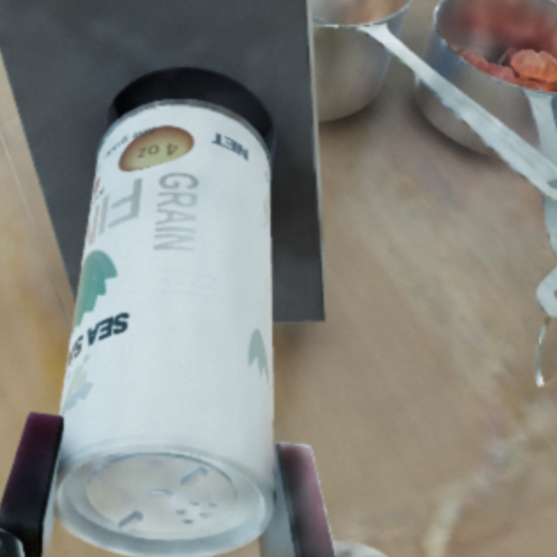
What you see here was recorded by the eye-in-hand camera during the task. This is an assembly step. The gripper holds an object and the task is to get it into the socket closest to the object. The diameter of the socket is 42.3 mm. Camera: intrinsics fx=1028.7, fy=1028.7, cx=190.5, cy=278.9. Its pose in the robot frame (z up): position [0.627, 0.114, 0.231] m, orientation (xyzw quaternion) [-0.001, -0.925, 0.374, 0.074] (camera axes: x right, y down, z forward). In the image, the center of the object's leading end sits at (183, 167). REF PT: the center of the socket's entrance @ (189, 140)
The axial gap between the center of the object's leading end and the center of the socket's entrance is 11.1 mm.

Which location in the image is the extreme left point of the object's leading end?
(96, 157)

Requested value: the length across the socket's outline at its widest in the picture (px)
172

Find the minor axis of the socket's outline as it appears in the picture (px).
137

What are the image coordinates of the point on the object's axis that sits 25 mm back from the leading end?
(178, 242)

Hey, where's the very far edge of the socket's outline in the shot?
(179, 204)

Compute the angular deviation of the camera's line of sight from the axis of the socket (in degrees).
38

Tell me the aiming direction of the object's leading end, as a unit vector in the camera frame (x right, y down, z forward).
[0.04, -0.74, 0.67]

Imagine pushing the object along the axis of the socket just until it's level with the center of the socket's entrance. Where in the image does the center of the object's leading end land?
(188, 138)

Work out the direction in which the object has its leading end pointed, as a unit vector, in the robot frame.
[-0.09, -0.99, 0.04]

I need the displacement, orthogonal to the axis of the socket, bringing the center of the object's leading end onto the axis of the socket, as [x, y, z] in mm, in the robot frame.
[-0.3, 0.0, -0.6]

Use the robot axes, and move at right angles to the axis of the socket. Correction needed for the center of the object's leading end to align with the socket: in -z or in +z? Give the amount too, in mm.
0.6 mm -z

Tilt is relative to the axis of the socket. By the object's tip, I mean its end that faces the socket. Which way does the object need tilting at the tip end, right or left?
Right

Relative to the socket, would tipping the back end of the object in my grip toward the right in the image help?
No

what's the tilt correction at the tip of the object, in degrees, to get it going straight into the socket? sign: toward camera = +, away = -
-3°

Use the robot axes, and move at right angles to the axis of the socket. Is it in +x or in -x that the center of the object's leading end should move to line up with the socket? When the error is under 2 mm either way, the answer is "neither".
neither
